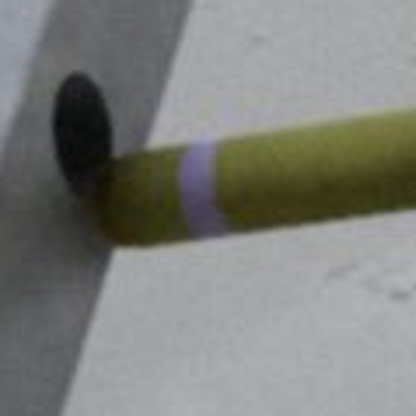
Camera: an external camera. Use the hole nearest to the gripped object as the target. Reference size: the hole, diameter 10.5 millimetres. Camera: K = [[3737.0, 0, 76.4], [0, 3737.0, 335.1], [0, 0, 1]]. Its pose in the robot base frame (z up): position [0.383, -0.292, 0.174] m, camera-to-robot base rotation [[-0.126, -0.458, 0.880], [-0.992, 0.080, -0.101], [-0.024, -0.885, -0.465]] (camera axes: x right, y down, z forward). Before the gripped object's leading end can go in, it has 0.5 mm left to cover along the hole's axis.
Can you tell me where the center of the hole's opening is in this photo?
(83, 135)
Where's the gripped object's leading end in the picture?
(113, 204)
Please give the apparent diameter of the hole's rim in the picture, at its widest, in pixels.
128 px
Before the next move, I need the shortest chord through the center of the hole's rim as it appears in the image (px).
59 px
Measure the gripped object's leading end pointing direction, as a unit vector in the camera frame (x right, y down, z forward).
[-0.87, 0.11, 0.48]
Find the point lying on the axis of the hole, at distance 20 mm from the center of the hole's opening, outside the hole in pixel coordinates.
(308, 108)
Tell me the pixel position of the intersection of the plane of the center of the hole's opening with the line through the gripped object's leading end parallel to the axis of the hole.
(107, 204)
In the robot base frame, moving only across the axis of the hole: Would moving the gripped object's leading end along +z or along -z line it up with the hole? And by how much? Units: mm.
+z, 6 mm
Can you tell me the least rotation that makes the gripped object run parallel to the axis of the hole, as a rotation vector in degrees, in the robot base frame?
[2, -1, 0]
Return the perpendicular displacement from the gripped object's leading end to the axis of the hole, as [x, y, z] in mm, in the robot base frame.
[0.2, 1.9, 6.2]
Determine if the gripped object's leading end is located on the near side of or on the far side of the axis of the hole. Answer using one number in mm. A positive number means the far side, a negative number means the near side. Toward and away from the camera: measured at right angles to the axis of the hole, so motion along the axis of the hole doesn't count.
3
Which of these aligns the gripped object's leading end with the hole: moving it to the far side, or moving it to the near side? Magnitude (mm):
near side, 3 mm
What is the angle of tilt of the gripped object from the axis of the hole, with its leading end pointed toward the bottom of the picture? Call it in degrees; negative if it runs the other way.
2
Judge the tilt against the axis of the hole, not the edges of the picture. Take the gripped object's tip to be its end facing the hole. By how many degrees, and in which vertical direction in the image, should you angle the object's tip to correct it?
2° up
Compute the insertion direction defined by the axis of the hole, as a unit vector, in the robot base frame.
[0.48, 0.83, -0.27]
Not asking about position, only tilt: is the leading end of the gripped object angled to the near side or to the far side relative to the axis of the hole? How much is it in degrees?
far side, 1°
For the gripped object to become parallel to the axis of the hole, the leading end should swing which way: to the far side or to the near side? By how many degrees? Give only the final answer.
near side, 1°
